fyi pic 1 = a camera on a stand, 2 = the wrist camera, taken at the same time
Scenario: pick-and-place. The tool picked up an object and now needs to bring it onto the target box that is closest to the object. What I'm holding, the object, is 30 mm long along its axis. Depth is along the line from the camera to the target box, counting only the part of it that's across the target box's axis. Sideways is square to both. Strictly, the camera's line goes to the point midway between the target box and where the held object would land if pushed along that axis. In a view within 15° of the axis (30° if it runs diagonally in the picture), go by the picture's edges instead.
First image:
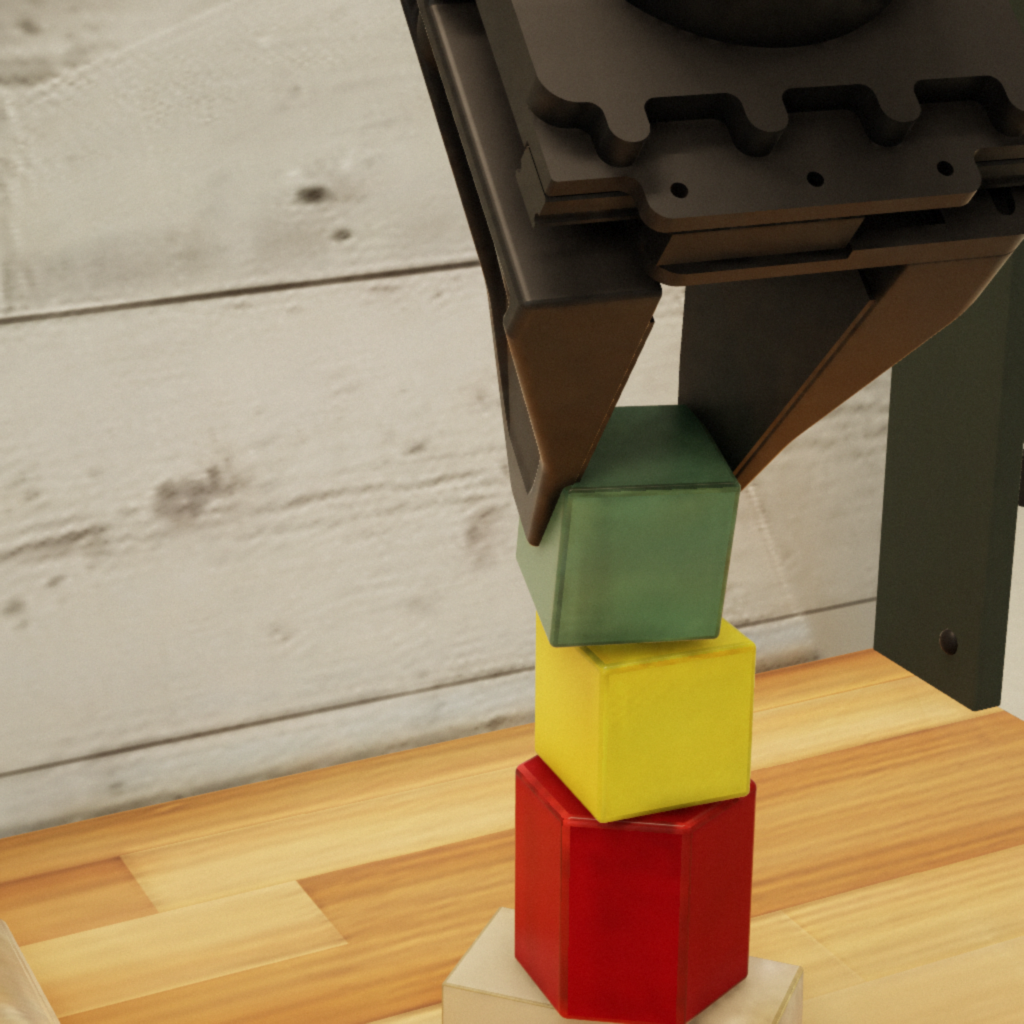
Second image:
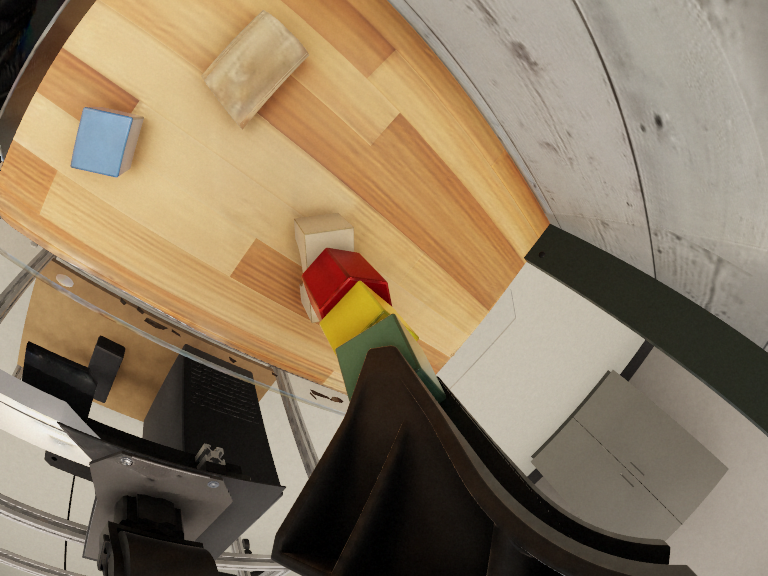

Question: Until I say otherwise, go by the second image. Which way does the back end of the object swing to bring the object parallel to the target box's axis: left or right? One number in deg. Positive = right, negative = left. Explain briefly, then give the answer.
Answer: Leading end at [380, 348]
10 mm back along its center line: [387, 365]
If it were straight, that would be at [390, 362]
The difference has a component of 4.3 px left
At about 2.47 px/mm, that's 4.3 / 2.47 = 1.7 mm
Its back end leans asin(1.7 / 10) = 10° that way, so its leading end points right
Final answer: +10

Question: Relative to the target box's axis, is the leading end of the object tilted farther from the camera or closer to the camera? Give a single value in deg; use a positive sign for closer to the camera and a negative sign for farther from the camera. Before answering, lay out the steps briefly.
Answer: Leading end at [380, 348]
10 mm back along its center line: [387, 365]
If it were straight, that would be at [390, 362]
The difference has a component of 0.8 px farther from the camera
At about 1.63 px/mm, that's 0.8 / 1.63 = 0.5 mm
Its back end leans asin(0.5 / 10) = 3° that way, so its leading end points closer to the camera
Final answer: +3

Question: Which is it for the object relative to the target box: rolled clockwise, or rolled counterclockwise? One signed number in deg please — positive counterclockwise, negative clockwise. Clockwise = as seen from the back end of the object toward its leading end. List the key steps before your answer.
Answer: Across its leading end, its midline runs from [352, 364] to [408, 330]
Matched to the target box, that would run from [355, 367] to [406, 328]
So it's rolled about 9° clockwise
Final answer: -9

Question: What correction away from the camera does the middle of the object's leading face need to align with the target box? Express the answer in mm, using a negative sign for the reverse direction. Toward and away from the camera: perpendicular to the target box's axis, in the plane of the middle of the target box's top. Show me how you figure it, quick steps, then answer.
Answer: The second image: leading end at [380, 348], target box at [381, 349]
The first image: leading end at [614, 599], target box at [645, 622]
Let g be the gap along the axis, d the offset away from the second image's camera, and s the offset to the right in the second image
s ≈ -0.1 mm
In the second image it looks -0.5 mm out along the axis: 0.72 g + 0.7 d = -0.5
In the first image it looks -5.3 mm across the axis (right is positive): 0.98 d - 0.18 s = -5.3
Solving: g = 4.6 mm, d = -5.4 mm
Final answer: +5.4
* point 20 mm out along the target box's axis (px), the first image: [648, 512]
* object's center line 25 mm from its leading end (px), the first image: [629, 471]
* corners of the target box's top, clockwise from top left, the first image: [535, 602], [684, 580], [759, 642], [602, 667]
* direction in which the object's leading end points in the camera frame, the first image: [-0.08, 0.86, 0.50]
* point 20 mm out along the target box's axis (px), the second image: [401, 377]
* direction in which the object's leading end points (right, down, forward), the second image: [-0.29, -0.58, 0.76]
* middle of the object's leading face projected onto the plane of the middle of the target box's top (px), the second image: [375, 342]
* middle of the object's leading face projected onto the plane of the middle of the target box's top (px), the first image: [614, 624]

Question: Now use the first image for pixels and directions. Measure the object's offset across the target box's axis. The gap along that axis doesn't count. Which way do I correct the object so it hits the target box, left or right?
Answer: right

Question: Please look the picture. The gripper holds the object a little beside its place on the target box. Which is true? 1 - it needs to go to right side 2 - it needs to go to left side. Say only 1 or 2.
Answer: 1

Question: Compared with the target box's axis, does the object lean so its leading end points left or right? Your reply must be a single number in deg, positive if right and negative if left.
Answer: -5

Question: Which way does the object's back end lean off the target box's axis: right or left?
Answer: right
